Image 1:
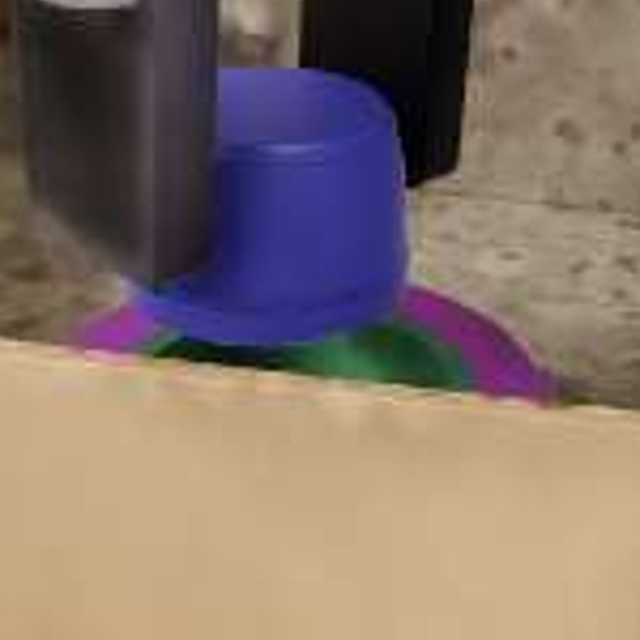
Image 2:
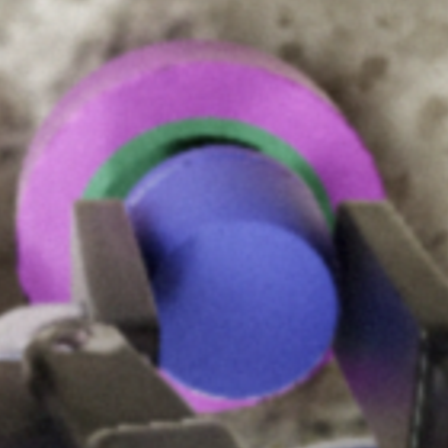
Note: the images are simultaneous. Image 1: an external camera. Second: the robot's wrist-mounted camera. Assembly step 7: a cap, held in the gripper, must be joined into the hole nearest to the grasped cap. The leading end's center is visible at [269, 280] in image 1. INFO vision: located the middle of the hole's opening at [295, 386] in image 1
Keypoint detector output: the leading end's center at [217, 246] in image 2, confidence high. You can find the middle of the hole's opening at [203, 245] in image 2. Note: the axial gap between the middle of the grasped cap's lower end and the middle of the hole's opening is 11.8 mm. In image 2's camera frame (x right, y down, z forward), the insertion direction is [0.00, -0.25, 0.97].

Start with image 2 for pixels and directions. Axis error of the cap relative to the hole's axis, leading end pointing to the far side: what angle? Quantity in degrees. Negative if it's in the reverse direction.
0
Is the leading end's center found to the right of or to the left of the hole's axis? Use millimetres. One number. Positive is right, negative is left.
2.1
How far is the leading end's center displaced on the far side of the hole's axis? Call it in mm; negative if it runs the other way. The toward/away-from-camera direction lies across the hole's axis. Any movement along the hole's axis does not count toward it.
-4.4
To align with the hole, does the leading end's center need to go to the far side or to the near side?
Far side
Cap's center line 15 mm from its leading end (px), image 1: [268, 158]
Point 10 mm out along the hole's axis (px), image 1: [296, 310]
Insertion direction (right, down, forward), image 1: [-0.09, 0.91, 0.41]
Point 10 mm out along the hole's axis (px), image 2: [212, 272]
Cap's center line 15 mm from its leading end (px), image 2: [233, 290]
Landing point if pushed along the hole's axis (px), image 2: [207, 216]
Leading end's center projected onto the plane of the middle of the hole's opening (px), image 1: [270, 368]
